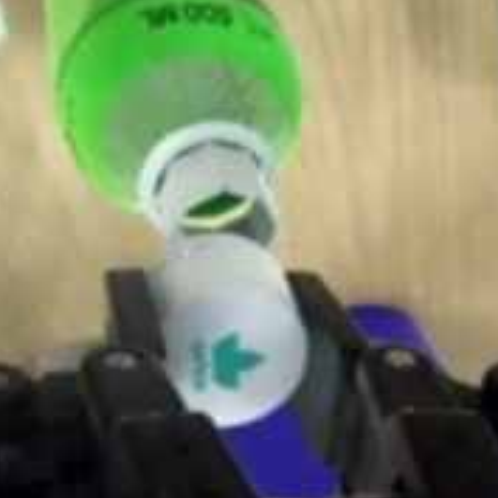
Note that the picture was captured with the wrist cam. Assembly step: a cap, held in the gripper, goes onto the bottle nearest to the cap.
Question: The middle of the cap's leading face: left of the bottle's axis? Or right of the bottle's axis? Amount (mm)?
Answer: 6.4 mm left
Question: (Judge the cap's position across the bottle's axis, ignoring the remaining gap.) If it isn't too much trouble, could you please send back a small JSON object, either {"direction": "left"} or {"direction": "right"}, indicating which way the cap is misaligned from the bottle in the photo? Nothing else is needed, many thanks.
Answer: {"direction": "left"}
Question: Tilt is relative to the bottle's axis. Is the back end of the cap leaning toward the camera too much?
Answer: Yes
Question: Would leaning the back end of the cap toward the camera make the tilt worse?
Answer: Yes
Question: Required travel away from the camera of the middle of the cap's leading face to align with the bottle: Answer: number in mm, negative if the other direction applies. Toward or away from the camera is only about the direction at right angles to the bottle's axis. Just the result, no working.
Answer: -0.7
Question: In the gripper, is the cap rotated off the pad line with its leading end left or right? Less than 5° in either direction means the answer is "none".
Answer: none
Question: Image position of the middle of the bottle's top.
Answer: [225, 235]
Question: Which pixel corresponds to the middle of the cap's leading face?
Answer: [210, 301]
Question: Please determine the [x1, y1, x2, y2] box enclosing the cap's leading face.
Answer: [134, 232, 285, 364]
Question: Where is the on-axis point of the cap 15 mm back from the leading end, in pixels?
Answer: [222, 344]
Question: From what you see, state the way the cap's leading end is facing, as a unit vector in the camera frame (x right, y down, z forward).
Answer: [-0.01, -0.52, 0.85]
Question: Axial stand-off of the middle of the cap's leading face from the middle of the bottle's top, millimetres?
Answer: 17.7 mm
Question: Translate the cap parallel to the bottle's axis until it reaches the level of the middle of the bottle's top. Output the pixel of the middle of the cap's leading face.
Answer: [196, 246]
